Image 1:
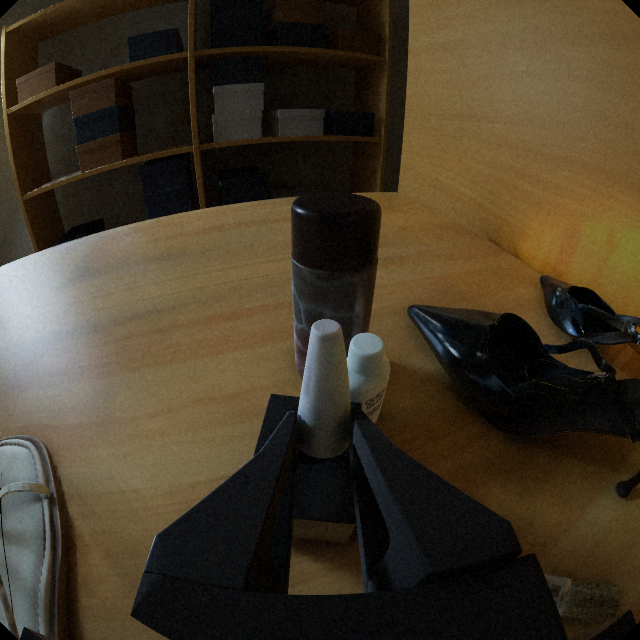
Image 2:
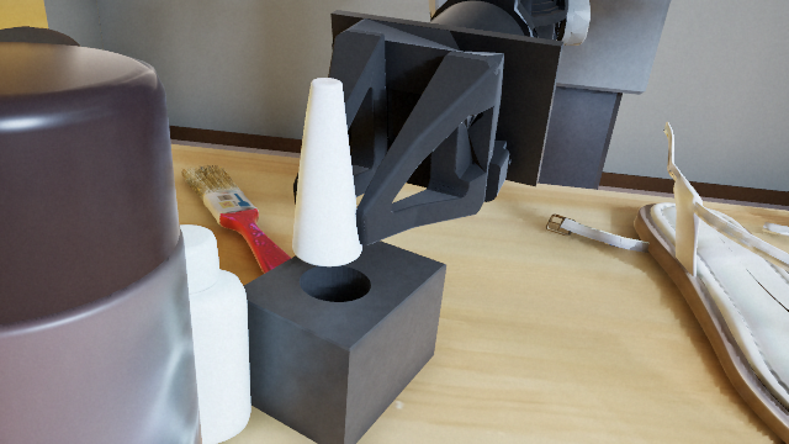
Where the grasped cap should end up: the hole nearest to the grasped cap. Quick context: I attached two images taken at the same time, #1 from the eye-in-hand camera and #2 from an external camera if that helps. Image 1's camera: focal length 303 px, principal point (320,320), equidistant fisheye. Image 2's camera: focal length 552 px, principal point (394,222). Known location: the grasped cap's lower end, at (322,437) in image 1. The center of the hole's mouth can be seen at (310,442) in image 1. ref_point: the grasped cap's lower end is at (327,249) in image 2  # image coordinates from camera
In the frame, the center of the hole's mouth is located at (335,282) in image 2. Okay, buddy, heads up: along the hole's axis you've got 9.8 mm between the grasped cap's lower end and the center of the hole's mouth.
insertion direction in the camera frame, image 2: [-0.08, 0.90, 0.43]
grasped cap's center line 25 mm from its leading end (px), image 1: (324,398)
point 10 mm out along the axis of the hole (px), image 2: (336,256)
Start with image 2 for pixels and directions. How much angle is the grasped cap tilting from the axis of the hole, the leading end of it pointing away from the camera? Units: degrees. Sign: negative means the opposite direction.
4
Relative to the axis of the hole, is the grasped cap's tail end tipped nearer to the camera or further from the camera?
nearer
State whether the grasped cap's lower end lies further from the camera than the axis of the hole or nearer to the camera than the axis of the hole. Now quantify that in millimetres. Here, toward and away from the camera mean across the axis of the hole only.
5 mm further
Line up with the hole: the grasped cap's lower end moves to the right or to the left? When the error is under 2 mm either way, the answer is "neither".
right
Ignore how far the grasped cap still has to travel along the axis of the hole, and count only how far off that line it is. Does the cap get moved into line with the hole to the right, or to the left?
right
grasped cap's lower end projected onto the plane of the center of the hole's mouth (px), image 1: (322,448)
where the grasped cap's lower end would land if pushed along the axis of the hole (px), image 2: (326,274)
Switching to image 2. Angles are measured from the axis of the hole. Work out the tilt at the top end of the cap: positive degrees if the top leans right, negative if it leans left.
-2°
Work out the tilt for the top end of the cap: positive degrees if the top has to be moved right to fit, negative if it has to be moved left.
+2°
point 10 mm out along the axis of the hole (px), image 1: (310,430)
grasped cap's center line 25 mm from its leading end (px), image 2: (327,181)
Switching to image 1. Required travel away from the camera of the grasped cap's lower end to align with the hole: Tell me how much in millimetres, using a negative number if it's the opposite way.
3
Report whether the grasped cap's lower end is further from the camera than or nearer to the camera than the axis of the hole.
nearer
